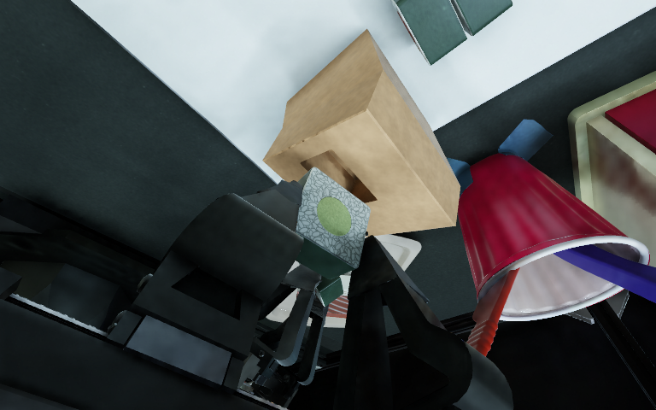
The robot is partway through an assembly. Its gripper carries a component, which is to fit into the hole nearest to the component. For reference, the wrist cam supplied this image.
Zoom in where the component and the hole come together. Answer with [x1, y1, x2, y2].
[230, 60, 450, 280]
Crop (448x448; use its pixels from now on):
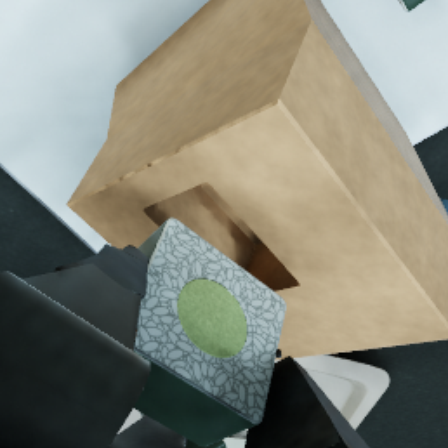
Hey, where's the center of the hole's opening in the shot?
(222, 247)
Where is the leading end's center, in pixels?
(207, 277)
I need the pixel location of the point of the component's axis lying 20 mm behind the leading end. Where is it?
(184, 339)
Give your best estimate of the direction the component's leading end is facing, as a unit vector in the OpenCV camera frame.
[0.27, -0.72, 0.64]
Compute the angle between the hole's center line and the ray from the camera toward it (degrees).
53
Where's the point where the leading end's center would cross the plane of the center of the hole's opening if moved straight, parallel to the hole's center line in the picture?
(223, 238)
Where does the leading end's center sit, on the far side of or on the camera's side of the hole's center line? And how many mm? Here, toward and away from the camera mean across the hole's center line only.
4 mm to the camera's side
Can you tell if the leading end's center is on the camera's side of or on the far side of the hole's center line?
camera's side
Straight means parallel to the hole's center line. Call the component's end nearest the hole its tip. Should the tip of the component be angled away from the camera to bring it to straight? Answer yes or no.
no
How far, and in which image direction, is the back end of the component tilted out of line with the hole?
2° to the right
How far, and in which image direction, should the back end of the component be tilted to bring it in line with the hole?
2° to the left
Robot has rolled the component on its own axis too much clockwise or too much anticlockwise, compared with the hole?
anticlockwise
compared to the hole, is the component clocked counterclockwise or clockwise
counterclockwise
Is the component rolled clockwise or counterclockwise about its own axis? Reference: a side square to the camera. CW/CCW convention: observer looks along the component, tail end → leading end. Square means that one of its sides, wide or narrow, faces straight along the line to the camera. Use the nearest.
clockwise
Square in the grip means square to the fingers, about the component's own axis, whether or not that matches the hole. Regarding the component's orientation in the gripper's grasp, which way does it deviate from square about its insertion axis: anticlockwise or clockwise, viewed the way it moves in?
Anticlockwise
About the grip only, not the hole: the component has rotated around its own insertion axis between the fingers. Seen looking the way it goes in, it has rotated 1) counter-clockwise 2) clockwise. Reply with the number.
1
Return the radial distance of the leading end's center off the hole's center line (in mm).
4
